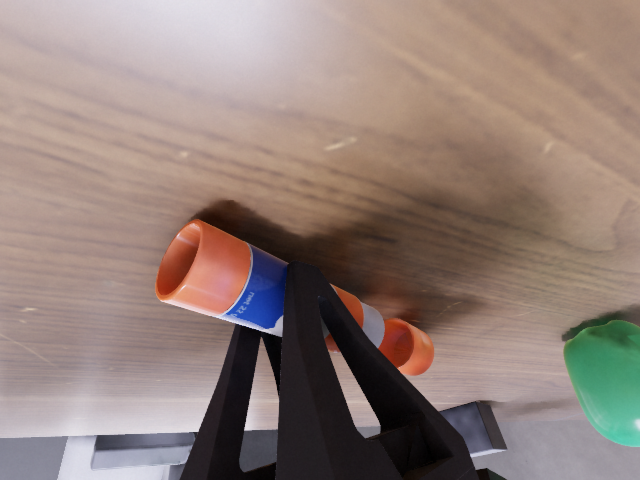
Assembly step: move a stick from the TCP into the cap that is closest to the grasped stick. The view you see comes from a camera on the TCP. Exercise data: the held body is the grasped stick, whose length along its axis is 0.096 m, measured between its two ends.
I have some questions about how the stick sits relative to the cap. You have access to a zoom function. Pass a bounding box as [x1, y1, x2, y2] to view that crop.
[180, 190, 470, 480]
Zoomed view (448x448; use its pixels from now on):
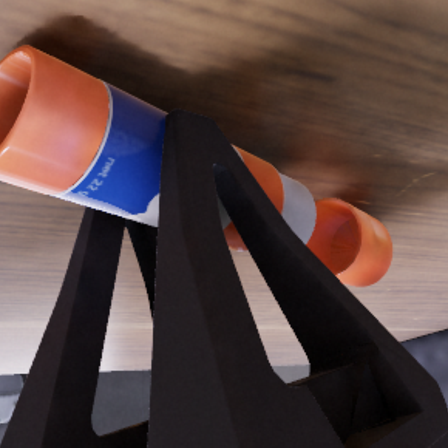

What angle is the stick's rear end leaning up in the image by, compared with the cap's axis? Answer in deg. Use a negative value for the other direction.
-1

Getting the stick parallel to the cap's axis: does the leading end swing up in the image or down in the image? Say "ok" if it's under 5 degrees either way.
ok

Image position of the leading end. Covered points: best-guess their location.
(283, 217)

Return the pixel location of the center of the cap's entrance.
(326, 236)

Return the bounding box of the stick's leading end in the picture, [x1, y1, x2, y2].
[252, 179, 316, 258]

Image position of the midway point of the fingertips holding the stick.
(153, 140)

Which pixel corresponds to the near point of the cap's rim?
(357, 249)

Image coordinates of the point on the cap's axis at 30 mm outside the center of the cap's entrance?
(276, 215)

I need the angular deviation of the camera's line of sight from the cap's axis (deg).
33

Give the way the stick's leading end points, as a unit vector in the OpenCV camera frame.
[0.66, 0.40, 0.63]

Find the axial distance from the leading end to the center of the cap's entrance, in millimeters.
28.8

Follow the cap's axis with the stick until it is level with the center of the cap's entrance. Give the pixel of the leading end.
(330, 237)

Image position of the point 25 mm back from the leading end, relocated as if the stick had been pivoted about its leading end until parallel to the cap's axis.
(232, 196)
